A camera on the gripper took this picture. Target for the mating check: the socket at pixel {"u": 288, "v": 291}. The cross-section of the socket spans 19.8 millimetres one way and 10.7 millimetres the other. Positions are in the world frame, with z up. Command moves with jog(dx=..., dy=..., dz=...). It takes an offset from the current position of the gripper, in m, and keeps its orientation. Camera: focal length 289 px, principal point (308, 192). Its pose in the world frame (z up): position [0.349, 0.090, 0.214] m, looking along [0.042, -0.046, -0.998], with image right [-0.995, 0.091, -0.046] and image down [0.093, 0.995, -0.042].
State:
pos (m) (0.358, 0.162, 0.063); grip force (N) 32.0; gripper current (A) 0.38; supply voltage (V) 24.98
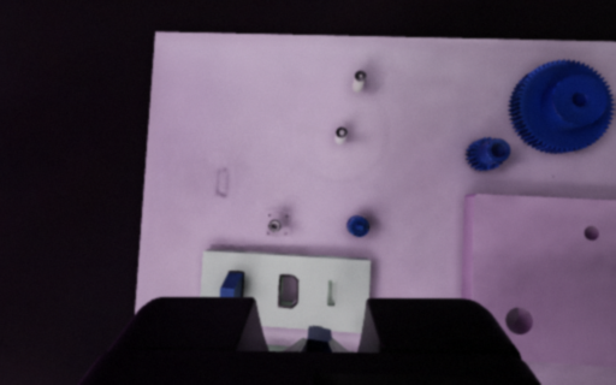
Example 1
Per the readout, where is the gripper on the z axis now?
0.063 m
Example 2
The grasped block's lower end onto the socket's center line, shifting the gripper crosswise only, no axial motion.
jog(dx=0.019, dy=-0.019, dz=0.000)
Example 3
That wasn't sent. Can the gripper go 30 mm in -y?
jog(dx=0.000, dy=-0.030, dz=0.000)
